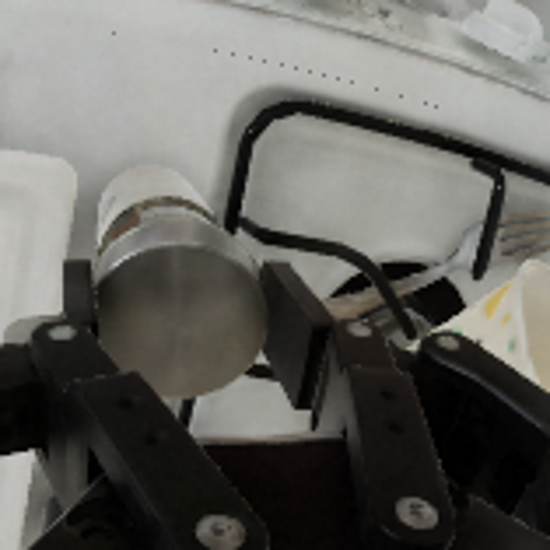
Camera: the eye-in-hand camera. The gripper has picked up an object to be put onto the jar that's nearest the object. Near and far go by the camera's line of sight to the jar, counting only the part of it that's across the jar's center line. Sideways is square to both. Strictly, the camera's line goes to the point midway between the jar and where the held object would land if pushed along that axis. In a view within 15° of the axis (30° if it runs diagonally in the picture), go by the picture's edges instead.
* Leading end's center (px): x=176, y=299
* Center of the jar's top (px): x=170, y=277
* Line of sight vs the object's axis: 29°
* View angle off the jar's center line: 19°
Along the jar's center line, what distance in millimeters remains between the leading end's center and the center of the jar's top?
Unclear from this far: about 13 to 33 mm. A closer look would settle it.
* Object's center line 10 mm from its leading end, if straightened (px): x=180, y=313
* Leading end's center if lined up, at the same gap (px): x=179, y=307
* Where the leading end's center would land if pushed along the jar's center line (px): x=167, y=270
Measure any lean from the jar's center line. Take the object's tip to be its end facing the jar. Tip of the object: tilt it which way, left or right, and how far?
7° to the left
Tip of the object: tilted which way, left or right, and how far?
7° to the right
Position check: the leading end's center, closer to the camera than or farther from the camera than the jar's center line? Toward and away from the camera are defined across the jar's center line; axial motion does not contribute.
Closer
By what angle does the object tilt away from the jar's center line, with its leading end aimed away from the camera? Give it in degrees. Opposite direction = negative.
-8
